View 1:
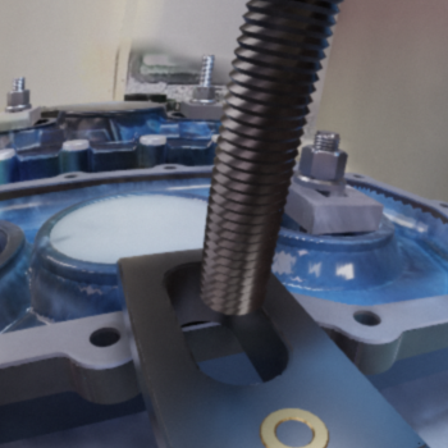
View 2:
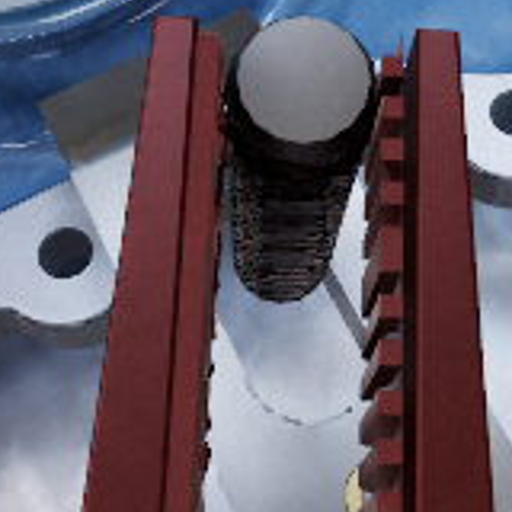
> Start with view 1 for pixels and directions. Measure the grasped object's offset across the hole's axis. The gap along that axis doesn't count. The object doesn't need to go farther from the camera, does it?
No, it doesn't.
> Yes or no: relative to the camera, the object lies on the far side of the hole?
Yes
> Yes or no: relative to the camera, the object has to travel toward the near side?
Yes
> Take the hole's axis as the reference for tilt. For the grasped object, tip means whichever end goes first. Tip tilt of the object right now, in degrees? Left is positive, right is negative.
+4°
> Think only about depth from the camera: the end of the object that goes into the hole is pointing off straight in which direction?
Away from the camera
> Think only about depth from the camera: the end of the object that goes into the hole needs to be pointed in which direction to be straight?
Toward the camera
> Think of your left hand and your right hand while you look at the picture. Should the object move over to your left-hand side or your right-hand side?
It should move over to the left-hand side.
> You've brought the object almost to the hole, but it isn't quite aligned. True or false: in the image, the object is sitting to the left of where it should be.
False
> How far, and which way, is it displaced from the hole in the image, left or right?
2.8 mm right
